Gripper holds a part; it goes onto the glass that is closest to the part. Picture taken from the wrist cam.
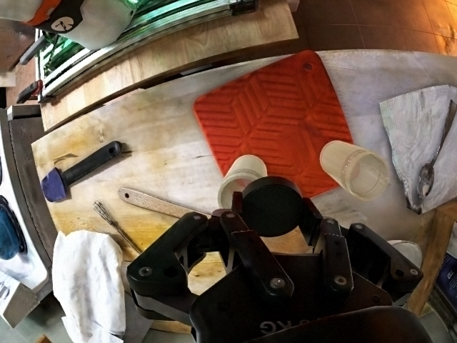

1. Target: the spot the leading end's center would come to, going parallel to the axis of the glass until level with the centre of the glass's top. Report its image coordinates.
[270, 196]

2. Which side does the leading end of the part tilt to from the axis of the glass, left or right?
left

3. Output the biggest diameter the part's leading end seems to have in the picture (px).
64 px

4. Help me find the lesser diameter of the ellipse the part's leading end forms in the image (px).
51 px

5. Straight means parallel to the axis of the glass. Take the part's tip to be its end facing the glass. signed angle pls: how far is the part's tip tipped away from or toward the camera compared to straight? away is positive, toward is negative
-14°

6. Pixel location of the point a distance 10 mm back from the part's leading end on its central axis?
[271, 211]

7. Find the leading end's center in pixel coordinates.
[270, 203]

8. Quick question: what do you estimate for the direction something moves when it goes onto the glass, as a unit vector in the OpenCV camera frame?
[0.15, -0.24, 0.96]

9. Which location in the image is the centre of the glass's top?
[242, 199]

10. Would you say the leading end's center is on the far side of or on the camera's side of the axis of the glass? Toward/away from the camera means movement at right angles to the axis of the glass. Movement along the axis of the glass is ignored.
camera's side

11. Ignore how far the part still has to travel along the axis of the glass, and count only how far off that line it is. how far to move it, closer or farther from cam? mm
farther, 5.6 mm
